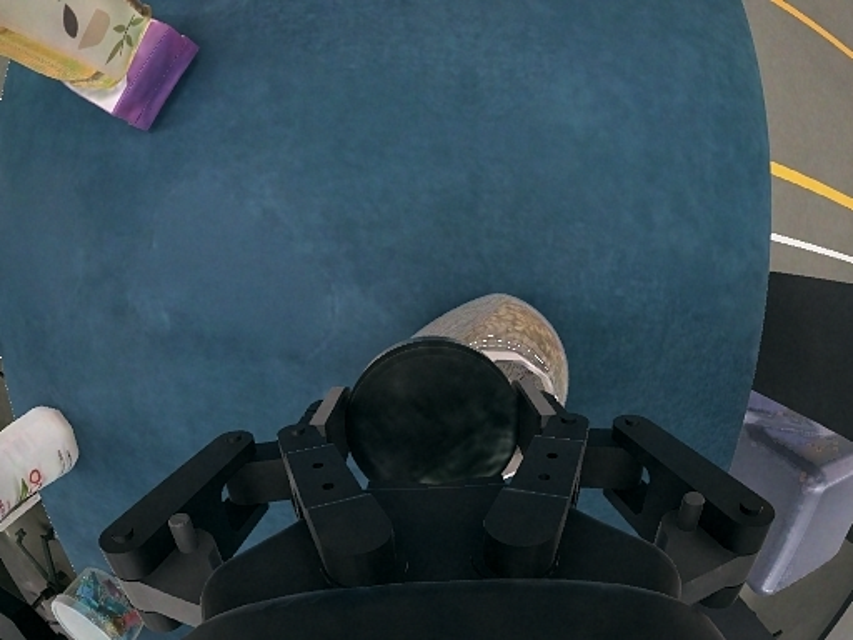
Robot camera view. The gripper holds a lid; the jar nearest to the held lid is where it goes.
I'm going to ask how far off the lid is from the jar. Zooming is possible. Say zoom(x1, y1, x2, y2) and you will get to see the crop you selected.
zoom(230, 120, 720, 610)
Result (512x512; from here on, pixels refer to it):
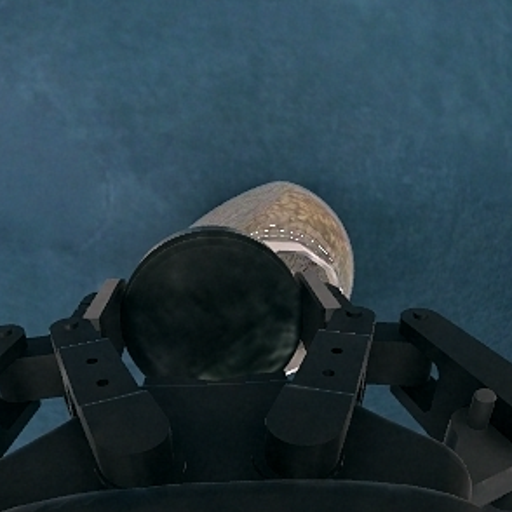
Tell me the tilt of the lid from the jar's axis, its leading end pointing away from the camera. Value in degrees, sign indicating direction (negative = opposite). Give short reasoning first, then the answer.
If it were straight, the lid would be seen about 24° from end-on
It's seen about 18° from end-on
Its tail end leans 24 - 18 = 6° toward the camera, so its leading end points away from the camera
Answer: 6
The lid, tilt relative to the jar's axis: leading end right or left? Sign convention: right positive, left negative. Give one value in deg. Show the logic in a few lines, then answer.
Leading end at (211, 310)
10 mm back along its center line: (212, 318)
If it were straight, that would be at (213, 321)
The difference has a component of 0.0 px right
At about 2.89 px/mm, that's 0.0 / 2.89 = 0.0 mm
Its tail end leans asin(0.0 / 10) = 0° that way
Answer: 0
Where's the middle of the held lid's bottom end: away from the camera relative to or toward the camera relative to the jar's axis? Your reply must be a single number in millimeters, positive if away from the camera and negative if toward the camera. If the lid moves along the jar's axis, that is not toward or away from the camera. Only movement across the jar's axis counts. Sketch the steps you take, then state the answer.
Leading end at (211, 310), jar at (278, 317)
Gap along the axis ≈ 5.8 mm
Pushed straight on, it lands at (210, 303)
Its miss has a component of 33.0 px toward the camera
Scale that way ≈ 2.32 px/mm
Offset = 33.0 / 2.32 = 14.2 mm
Answer: -14.2
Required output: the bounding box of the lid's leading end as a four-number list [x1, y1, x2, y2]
[126, 225, 295, 384]
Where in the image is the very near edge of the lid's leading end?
(185, 229)
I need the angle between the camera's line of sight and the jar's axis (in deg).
28
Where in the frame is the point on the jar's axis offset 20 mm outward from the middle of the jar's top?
(289, 341)
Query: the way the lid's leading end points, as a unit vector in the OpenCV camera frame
[-0.01, -0.08, 1.00]
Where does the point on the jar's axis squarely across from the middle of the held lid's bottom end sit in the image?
(281, 323)
